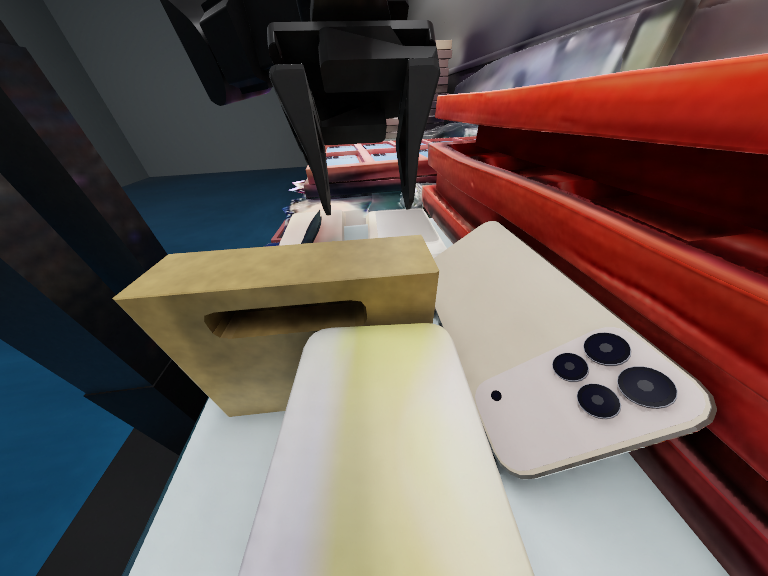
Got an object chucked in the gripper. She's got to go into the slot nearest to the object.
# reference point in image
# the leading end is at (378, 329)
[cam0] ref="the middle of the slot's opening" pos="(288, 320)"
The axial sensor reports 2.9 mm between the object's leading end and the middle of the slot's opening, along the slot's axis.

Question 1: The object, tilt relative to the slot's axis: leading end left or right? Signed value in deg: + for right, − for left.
3
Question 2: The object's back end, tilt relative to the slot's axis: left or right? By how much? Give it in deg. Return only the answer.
3 degrees left
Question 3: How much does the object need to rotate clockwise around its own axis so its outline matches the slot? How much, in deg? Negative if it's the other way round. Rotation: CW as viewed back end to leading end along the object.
-1
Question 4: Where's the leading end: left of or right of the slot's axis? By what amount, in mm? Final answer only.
35 mm right
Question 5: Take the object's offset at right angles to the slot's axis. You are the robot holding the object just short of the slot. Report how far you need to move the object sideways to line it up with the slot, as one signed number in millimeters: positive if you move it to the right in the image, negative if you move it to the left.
-35 mm
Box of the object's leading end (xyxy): [320, 320, 435, 337]
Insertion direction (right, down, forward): [-0.09, -0.61, 0.79]
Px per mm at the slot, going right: 2.7
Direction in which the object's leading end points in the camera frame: [-0.04, -0.61, 0.80]
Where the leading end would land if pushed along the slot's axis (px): (378, 324)
